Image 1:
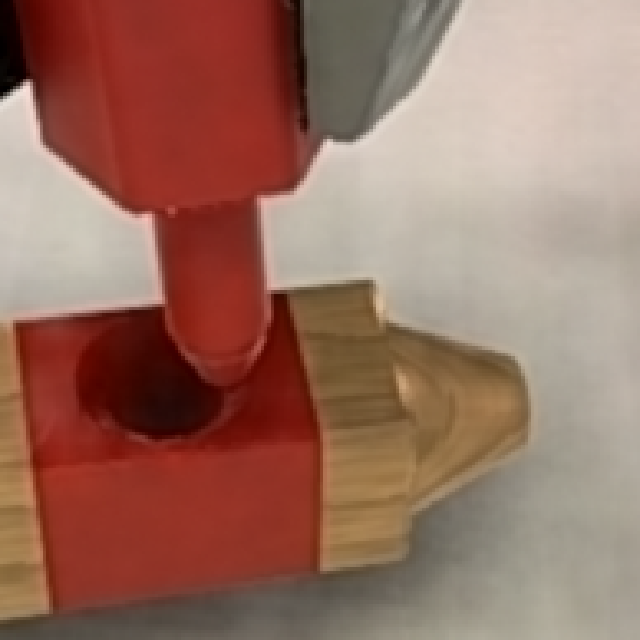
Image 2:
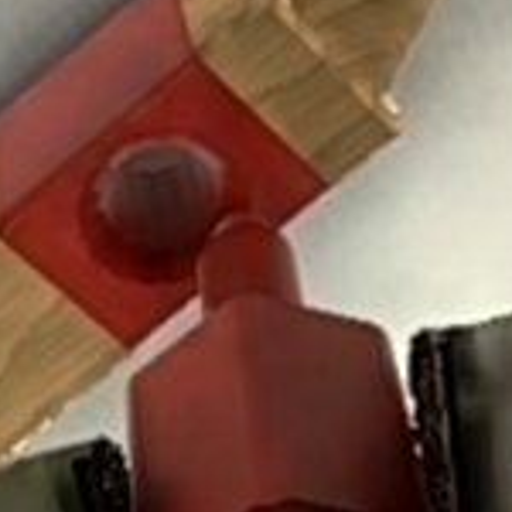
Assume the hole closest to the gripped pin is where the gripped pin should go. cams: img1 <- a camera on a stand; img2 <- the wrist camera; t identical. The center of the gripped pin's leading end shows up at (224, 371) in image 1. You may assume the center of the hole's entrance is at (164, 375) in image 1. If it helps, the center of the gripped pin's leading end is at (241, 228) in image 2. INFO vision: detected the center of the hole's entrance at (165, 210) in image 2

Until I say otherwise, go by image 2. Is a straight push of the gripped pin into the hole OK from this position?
Not yet. Tilt the gripped pin's tail end 4° right, pivoting on its leading end. Shift the gripped pin 5 mm left and 1 mm closer to the camera. Then slide it straight in.
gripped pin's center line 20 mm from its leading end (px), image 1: (198, 151)
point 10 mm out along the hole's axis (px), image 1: (158, 275)
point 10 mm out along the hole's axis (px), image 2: (180, 282)
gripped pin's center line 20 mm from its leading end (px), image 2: (265, 389)
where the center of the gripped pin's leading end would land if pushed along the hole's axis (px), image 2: (235, 206)
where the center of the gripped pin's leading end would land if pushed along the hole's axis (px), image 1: (225, 403)
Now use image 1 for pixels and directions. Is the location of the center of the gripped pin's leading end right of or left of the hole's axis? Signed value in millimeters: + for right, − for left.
4
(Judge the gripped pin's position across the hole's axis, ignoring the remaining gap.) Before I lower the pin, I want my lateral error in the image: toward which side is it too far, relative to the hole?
The right.
